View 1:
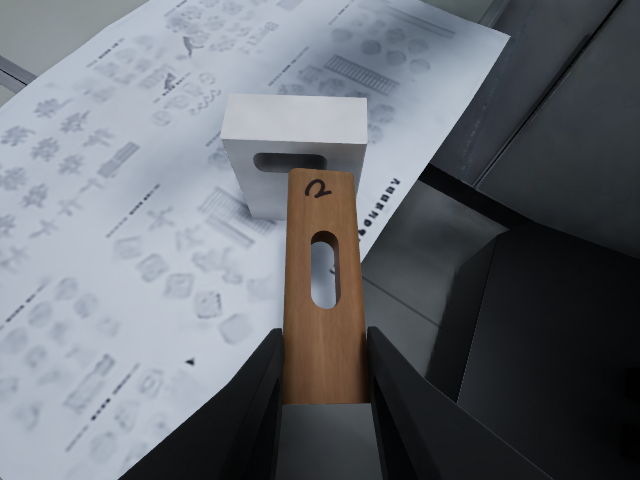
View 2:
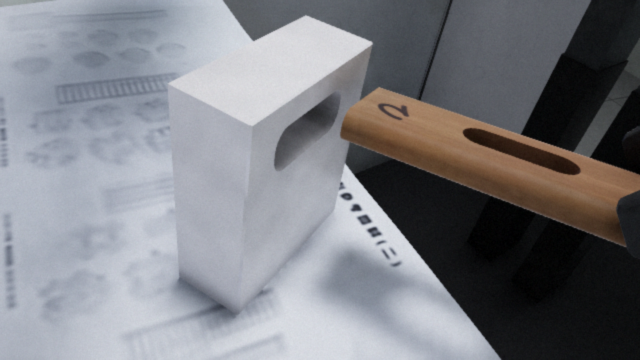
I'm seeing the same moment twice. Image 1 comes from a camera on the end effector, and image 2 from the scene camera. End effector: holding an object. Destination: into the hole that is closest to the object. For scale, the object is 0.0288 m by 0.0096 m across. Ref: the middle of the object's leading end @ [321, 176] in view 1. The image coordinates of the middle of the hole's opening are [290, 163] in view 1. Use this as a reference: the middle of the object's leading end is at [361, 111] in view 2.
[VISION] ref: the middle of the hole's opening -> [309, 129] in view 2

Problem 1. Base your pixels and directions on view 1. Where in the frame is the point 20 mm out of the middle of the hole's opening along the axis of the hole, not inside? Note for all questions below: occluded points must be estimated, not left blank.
[287, 201]
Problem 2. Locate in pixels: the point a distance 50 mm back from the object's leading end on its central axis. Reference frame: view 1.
[323, 286]
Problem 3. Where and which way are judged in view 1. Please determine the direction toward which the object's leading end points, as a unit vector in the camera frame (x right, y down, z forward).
[-0.02, -0.89, 0.45]
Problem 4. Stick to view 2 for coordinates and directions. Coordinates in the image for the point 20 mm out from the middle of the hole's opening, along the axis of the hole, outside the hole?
[371, 159]
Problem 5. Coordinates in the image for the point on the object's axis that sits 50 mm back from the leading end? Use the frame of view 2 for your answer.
[533, 173]
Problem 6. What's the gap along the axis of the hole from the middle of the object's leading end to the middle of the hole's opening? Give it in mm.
8.6 mm
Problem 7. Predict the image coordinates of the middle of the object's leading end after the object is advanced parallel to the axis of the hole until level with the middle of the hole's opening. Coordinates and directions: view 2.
[336, 100]
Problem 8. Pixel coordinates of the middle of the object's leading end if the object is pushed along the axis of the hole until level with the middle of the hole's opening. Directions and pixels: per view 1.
[322, 160]
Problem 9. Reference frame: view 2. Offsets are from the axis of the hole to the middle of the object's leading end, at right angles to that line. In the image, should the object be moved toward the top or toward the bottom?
Bottom
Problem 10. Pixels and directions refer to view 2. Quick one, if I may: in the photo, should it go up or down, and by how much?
Down, 10.9 mm
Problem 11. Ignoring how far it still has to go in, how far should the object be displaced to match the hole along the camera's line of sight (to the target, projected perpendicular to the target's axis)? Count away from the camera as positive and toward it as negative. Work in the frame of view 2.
-9.9 mm
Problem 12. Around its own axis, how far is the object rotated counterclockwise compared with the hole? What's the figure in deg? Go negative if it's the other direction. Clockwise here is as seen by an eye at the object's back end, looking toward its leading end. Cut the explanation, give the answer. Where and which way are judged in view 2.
-8
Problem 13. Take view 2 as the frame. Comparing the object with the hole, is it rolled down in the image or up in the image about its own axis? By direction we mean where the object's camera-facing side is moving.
Up
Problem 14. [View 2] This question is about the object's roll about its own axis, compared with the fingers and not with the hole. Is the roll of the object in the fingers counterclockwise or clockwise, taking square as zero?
Clockwise
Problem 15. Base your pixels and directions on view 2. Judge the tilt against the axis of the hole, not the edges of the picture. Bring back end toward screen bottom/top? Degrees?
Toward screen bottom, 5°
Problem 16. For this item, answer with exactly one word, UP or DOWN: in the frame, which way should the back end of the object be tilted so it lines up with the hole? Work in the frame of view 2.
DOWN
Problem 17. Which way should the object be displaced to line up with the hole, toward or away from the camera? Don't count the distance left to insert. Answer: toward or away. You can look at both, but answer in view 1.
away
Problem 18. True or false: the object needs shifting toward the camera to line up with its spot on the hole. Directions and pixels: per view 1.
False
